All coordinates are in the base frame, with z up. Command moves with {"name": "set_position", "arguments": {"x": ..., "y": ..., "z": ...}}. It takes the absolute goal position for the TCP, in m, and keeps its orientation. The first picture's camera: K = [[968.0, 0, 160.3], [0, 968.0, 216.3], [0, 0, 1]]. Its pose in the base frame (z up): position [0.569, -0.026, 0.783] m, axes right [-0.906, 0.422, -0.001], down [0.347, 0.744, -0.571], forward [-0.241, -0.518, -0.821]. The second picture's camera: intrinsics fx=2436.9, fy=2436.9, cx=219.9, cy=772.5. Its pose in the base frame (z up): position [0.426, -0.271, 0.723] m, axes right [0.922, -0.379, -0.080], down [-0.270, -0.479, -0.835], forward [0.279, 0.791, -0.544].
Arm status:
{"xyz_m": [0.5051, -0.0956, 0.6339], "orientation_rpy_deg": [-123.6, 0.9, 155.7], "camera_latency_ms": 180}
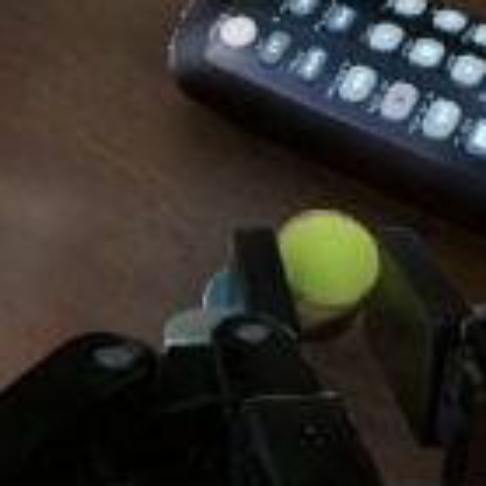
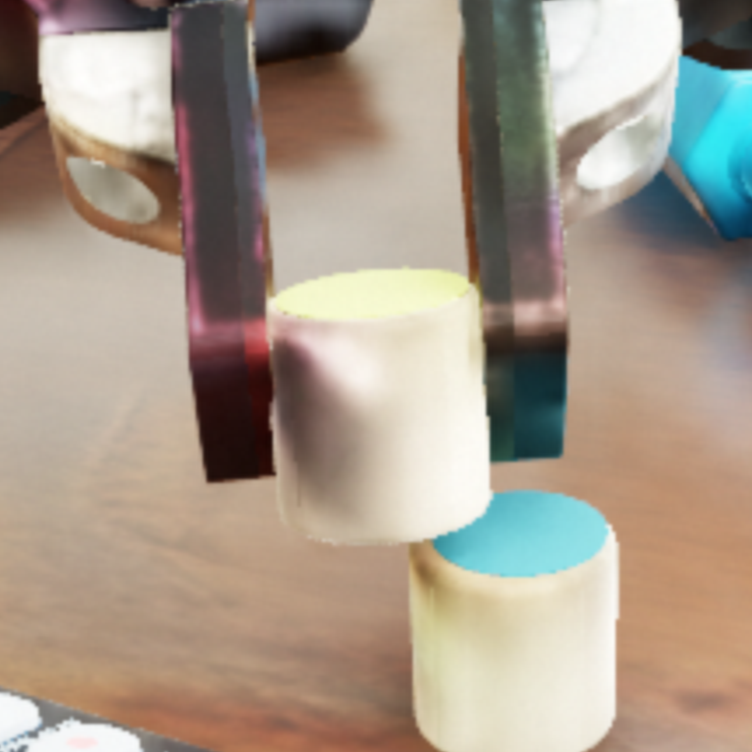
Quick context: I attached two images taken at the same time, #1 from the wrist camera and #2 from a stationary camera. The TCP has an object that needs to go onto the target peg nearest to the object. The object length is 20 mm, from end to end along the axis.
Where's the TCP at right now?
[0.5051, -0.0956, 0.6339]
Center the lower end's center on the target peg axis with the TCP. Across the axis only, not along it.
{"name": "set_position", "arguments": {"x": 0.5146, "y": -0.1010, "z": 0.6339}}
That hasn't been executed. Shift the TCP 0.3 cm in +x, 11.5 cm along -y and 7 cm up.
{"name": "set_position", "arguments": {"x": 0.5081, "y": -0.2106, "z": 0.7039}}
